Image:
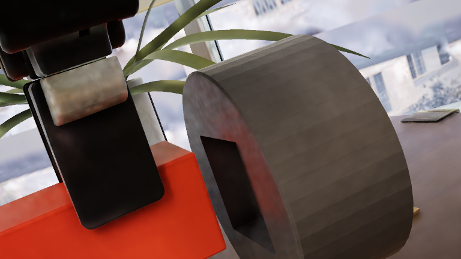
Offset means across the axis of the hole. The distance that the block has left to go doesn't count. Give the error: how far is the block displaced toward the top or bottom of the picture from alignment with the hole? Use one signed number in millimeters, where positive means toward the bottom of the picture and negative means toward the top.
-4.7 mm
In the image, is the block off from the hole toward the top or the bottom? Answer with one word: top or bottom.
top
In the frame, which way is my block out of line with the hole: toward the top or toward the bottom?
top
